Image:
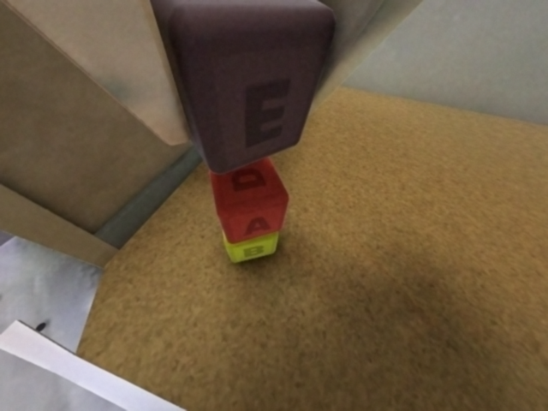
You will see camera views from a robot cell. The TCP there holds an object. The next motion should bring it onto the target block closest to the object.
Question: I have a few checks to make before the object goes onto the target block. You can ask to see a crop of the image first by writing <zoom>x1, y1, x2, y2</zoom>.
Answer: <zoom>80, 0, 390, 310</zoom>
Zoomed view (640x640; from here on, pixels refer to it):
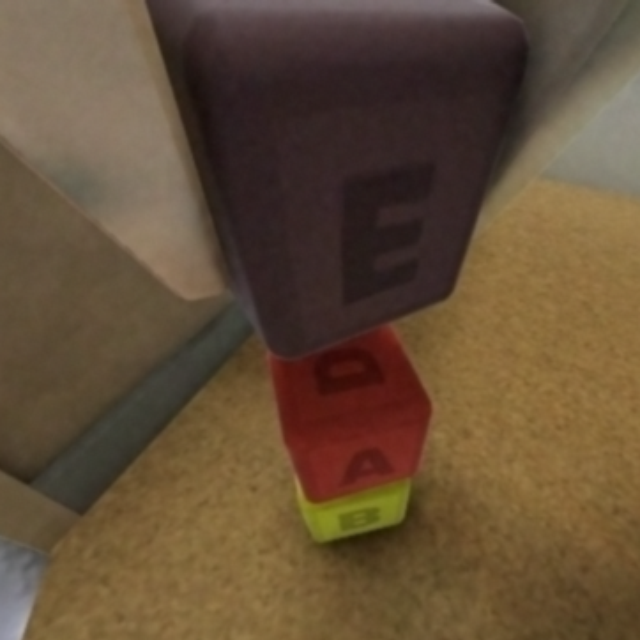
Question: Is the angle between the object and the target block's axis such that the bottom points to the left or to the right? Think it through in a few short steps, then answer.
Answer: Bottom at [328, 273]
30 mm back along its center line: [313, 27]
If it were straight, that would be at [300, 17]
The difference has a component of 12.8 px to the right
At about 9.53 px/mm, that's 12.8 / 9.53 = 1.3 mm
Its back end leans asin(1.3 / 30) = 2° that way, so its bottom points to the left
Answer: left
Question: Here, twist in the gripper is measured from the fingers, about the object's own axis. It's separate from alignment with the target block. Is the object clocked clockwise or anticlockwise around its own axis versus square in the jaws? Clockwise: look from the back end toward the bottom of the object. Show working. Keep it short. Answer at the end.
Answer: Across its bottom, its midline runs from [237, 301] to [402, 250]
Square in the fingers, that would run from [234, 294] to [407, 256]
So it's rolled about 6° anticlockwise
Answer: anticlockwise
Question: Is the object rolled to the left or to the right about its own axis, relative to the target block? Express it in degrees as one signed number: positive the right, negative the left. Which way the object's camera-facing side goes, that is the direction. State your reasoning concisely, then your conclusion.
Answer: Across its bottom, its midline runs from [237, 301] to [402, 250]
Matched to the target block, that would run from [230, 283] to [412, 264]
So it's rolled about 15° to the right
Answer: 15
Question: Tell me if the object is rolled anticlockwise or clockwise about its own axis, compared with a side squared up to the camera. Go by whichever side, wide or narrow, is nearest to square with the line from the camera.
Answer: anticlockwise
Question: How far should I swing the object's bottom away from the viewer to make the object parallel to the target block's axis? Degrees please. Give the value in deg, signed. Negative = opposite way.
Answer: -7
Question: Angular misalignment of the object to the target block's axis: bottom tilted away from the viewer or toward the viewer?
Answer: away
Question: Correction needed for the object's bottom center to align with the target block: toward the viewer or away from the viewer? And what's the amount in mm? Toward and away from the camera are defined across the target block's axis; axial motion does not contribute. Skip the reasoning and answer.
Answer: toward, 0.3 mm
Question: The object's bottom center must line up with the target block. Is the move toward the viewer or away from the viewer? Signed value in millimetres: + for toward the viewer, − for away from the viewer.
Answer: 0.3
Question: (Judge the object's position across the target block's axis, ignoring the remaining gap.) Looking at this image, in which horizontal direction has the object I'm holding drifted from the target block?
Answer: To the left.
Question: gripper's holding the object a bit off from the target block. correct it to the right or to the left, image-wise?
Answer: to the right
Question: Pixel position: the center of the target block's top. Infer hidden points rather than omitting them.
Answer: [345, 368]
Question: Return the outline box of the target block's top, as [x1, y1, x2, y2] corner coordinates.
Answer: [266, 317, 433, 439]
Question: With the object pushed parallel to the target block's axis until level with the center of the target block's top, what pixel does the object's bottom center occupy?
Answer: [338, 368]
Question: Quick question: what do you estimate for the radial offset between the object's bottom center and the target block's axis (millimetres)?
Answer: 1.6 mm
